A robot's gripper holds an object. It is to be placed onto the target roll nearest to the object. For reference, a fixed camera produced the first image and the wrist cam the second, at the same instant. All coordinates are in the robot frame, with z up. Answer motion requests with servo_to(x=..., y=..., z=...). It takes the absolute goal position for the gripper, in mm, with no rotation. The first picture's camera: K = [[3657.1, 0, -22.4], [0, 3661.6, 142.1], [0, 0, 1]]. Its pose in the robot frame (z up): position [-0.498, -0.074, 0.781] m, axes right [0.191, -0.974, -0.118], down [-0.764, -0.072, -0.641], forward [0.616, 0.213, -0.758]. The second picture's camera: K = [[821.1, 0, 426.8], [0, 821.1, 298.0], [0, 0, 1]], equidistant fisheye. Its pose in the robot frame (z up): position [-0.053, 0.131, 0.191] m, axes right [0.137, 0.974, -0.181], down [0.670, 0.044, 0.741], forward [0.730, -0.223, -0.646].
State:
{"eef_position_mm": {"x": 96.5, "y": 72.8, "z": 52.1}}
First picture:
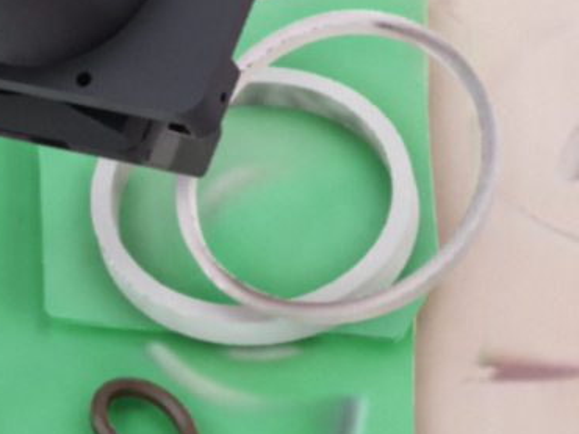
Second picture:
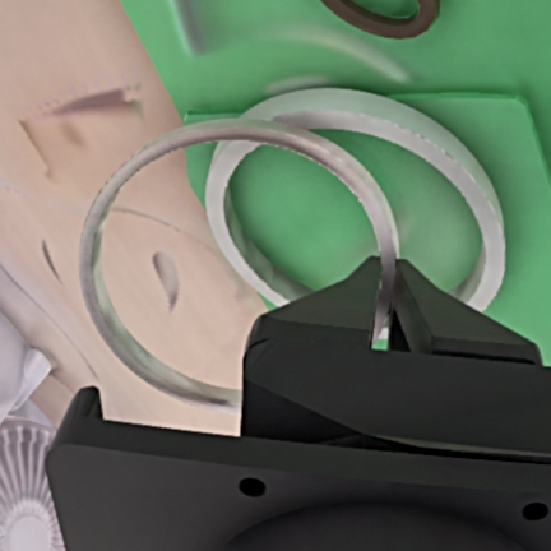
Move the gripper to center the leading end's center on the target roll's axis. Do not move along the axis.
servo_to(x=104.5, y=98.5, z=52.1)
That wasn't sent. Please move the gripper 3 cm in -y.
servo_to(x=96.5, y=42.8, z=52.1)
